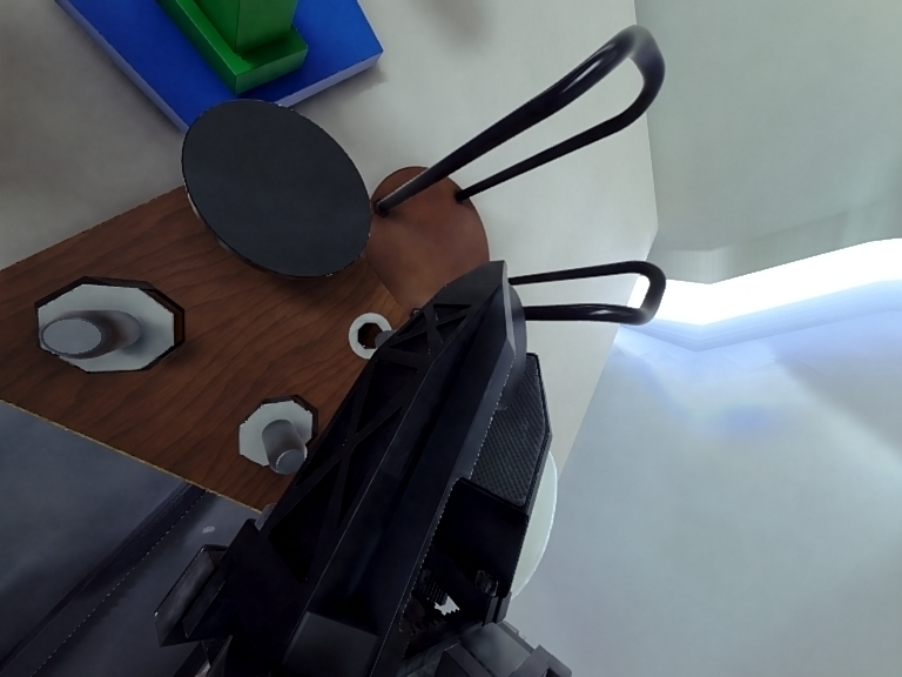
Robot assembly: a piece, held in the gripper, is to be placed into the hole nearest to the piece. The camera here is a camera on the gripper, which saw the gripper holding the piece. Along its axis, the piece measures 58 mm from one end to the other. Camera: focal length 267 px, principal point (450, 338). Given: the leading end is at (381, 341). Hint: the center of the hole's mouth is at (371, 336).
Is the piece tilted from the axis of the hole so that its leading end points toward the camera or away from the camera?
Toward
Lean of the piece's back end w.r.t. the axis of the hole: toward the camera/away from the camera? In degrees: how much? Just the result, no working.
Away, 14 deg
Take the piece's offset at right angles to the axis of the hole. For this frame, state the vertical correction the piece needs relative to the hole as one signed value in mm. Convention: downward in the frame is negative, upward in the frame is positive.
+1.7 mm
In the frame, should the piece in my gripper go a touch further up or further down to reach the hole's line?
up
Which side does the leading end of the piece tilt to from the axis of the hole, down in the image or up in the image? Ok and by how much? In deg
Down, 4 deg
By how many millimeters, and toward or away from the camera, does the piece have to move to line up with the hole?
2.8 mm toward the camera.
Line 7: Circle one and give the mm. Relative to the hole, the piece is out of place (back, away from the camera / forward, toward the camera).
Back, away from the camera, 2.8 mm
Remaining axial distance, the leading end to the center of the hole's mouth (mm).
3.9 mm
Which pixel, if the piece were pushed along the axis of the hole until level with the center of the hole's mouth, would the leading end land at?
(377, 340)
